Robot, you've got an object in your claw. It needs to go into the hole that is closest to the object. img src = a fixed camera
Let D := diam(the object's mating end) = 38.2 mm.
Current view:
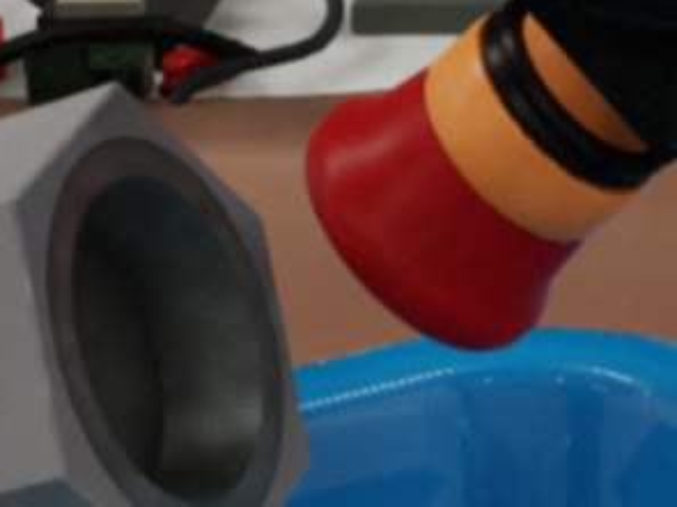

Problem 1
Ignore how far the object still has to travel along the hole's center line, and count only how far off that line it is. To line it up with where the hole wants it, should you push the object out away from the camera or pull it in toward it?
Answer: Pull in
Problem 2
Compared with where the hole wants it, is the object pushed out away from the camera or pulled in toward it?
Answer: Pushed out
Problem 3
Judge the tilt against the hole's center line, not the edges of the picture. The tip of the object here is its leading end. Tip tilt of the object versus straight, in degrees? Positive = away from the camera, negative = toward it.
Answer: +4.9°
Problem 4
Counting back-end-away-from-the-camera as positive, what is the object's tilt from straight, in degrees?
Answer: -4.9 degrees
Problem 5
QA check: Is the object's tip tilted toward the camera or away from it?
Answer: The tip is tilted 4.9° away from the camera.
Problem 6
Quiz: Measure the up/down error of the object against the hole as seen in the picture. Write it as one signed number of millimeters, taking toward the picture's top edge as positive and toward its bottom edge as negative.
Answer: +3.9 mm
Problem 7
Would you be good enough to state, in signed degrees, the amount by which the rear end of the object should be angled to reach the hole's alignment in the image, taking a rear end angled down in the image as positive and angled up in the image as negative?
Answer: +22.0°
